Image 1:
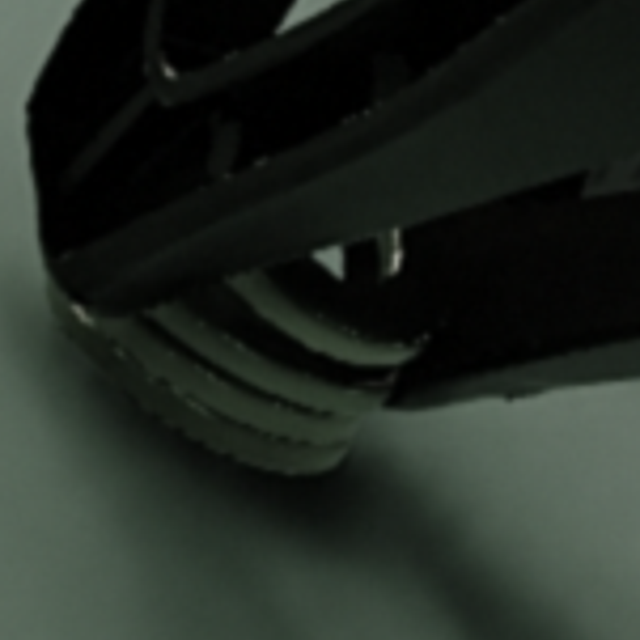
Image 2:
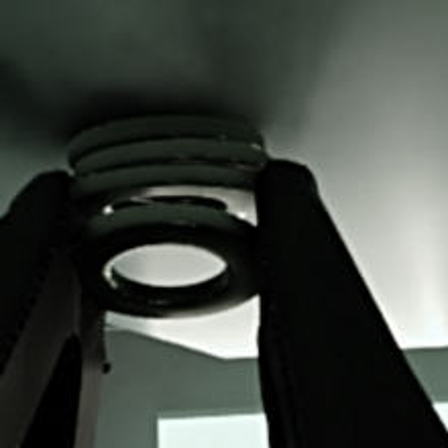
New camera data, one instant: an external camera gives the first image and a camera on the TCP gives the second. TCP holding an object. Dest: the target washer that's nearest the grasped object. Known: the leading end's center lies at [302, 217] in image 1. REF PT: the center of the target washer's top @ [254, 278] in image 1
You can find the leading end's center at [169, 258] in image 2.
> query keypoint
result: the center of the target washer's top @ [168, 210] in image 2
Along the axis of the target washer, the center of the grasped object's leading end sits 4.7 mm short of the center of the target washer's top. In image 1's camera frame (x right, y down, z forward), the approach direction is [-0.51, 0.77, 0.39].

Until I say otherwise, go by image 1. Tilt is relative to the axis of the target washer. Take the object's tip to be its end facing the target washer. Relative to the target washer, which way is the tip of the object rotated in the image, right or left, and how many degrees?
Left, 12 degrees
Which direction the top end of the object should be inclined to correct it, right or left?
It should be inclined to the left.
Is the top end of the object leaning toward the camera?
Yes
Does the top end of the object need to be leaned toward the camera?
No
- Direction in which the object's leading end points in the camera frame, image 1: [-0.60, 0.51, 0.61]
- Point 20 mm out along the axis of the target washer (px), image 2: [173, 441]
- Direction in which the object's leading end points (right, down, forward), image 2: [-0.03, -0.74, 0.67]
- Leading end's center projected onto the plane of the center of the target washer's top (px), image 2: [168, 208]
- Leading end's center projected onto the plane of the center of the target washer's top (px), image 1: [258, 284]
